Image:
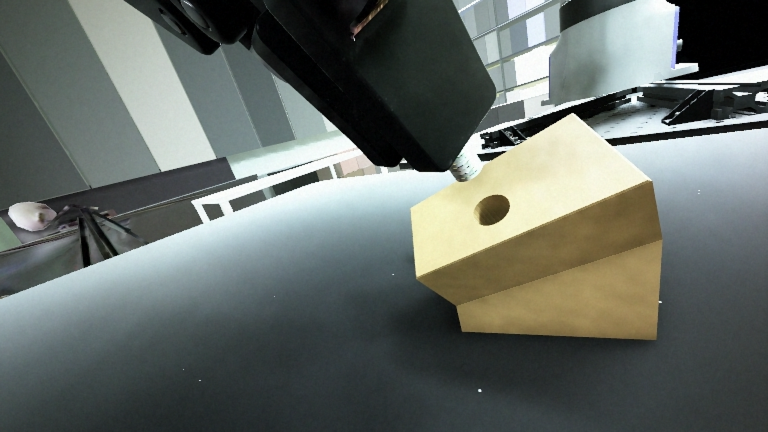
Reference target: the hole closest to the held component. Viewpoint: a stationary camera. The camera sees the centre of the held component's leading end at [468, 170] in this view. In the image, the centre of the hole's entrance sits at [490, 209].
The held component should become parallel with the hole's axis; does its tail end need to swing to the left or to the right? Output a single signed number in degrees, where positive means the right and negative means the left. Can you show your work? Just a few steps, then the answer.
Leading end at [468, 170]
10 mm back along its center line: [448, 142]
If it were straight, that would be at [447, 144]
The difference has a component of 2.1 px to the right
At about 4.48 px/mm, that's 2.1 / 4.48 = 0.5 mm
Its tail end leans asin(0.5 / 10) = 3° that way, so its leading end points to the left
So: -3

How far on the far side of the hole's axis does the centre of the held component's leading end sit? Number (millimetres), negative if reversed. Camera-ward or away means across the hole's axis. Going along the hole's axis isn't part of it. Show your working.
Leading end at [468, 170], hole at [490, 209]
Gap along the axis ≈ 18.0 mm
Pushed straight in, it lands at [498, 208]
Its miss has a component of 3.4 px nearer to the camera
Scale that way ≈ 2.53 px/mm
Offset = 3.4 / 2.53 = 1.3 mm
So: -1.3

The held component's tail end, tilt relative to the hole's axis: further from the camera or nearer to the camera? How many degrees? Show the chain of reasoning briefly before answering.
Leading end at [468, 170]
10 mm back along its center line: [448, 142]
If it were straight, that would be at [447, 144]
The difference has a component of 1.1 px further from the camera
At about 2.15 px/mm, that's 1.1 / 2.15 = 0.5 mm
Its tail end leans asin(0.5 / 10) = 3° that way, so its leading end points nearer to the camera
So: Further, 3°
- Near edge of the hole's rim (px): [499, 221]
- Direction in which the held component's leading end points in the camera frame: [0.63, 0.59, 0.50]
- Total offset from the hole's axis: 2.2 mm
